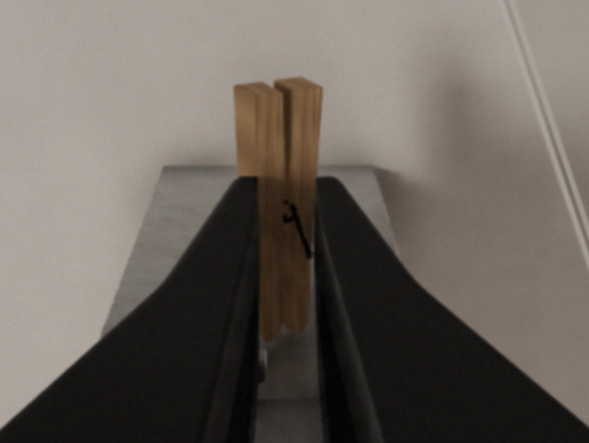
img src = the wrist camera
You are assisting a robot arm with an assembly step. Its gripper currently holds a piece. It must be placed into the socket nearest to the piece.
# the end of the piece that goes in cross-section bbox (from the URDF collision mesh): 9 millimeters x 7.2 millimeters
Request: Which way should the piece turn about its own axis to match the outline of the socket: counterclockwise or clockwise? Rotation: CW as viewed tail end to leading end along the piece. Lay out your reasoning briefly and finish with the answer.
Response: Across its leading end, its midline runs from (250, 332) to (298, 318)
Matched to the socket, that would run from (247, 325) to (302, 325)
So it's rolled about 28° counterclockwise
Answer: Clockwise
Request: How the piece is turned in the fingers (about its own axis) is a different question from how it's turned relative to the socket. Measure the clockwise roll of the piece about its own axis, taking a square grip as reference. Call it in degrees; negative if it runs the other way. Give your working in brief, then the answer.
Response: Across its leading end, its midline runs from (250, 332) to (298, 318)
Square in the fingers, that would run from (247, 325) to (302, 325)
So it's rolled about 28° counterclockwise
Answer: -28
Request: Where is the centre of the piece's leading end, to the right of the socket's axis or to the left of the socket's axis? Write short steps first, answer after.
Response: Leading end at (274, 325), socket at (231, 366)
Gap along the axis ≈ 2.5 mm
Pushed straight in, it lands at (275, 340)
Its miss has a component of 44.3 px right
Scale that way ≈ 6.95 px/mm
Offset = 44.3 / 6.95 = 6.4 mm
Answer: Right
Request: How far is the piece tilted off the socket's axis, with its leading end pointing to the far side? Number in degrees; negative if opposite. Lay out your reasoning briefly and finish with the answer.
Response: Leading end at (274, 325)
30 mm back along its center line: (278, 131)
If it were straight, that would be at (273, 131)
The difference has a component of 0.4 px to the far side
At about 2.38 px/mm, that's 0.4 / 2.38 = 0.2 mm
Its tail end leans asin(0.2 / 30) = 0° that way
Answer: 0
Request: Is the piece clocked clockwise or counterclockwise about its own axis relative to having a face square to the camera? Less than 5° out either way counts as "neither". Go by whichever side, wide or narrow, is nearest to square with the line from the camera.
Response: Counterclockwise
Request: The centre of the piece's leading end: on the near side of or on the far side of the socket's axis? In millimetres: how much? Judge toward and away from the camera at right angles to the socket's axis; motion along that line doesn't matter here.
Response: Far side, 5.9 mm
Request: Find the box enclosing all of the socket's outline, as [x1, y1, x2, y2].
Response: [194, 349, 266, 384]
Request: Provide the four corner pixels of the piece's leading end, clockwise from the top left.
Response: (240, 321), (288, 308), (309, 329), (260, 343)
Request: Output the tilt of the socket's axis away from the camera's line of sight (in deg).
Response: 56°
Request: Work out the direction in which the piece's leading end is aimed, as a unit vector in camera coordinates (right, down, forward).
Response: [-0.02, 0.98, 0.21]
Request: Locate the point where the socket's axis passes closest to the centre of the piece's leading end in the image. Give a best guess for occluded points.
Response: (230, 350)
